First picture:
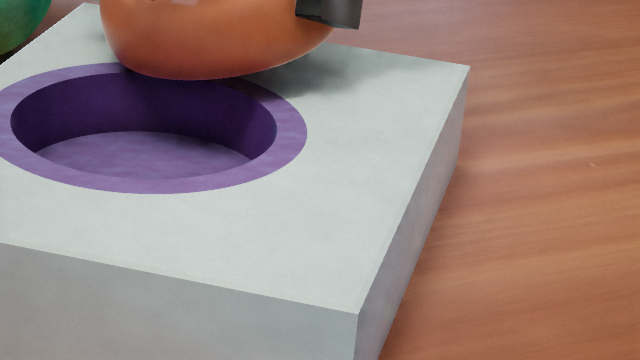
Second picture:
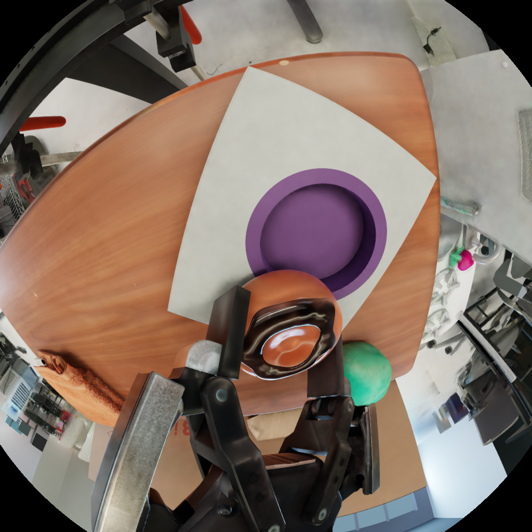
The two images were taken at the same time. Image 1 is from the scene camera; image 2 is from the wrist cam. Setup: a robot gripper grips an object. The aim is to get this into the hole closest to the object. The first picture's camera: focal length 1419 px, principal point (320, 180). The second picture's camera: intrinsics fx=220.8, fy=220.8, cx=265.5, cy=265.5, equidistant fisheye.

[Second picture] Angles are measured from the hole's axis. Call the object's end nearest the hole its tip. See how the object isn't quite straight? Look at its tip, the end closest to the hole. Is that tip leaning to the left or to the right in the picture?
Left
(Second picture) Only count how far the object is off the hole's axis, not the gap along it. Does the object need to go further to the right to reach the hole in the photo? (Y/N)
Y
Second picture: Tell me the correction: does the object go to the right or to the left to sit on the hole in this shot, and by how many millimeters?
To the right, 32.8 millimeters
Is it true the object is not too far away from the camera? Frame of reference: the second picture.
No
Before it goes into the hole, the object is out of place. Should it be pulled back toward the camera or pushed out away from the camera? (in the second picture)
Pulled back
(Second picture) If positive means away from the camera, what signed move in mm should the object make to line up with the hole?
-28.9 mm
